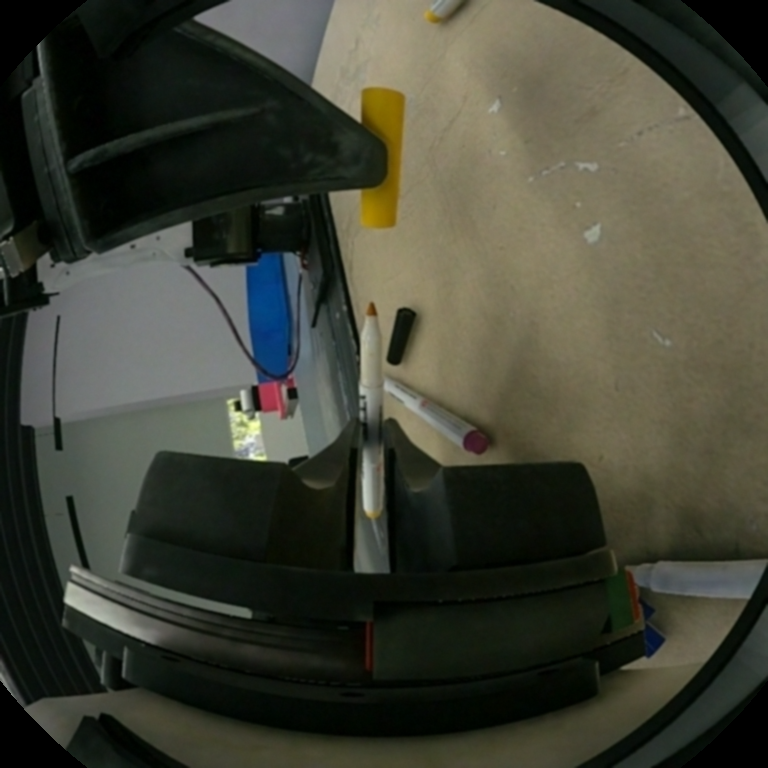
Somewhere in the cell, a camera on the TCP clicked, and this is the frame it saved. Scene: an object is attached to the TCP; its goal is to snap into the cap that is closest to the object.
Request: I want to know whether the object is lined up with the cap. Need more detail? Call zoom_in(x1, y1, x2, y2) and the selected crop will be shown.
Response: zoom_in(270, 190, 460, 380)
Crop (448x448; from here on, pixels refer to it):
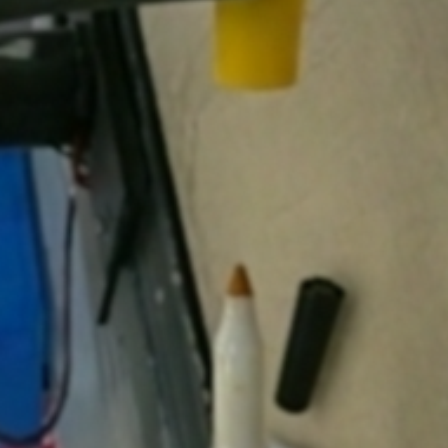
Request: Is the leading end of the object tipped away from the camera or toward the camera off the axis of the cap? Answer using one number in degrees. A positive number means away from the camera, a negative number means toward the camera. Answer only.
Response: 6
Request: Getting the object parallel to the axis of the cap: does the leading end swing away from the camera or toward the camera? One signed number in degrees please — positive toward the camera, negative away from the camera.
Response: 6
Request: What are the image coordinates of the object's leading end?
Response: [240, 263]
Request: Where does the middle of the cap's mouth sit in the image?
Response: [256, 79]
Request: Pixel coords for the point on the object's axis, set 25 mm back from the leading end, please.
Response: [240, 407]
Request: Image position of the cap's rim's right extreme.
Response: [293, 80]
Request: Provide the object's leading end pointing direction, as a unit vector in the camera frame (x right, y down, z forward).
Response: [0.02, -0.79, -0.61]
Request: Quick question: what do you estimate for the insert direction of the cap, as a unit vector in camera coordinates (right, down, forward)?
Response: [0.03, -0.72, -0.70]
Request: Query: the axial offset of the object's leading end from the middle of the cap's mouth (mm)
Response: 27.1 mm
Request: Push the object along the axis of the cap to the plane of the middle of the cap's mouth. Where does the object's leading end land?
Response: [243, 83]
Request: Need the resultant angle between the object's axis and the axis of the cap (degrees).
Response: 6°
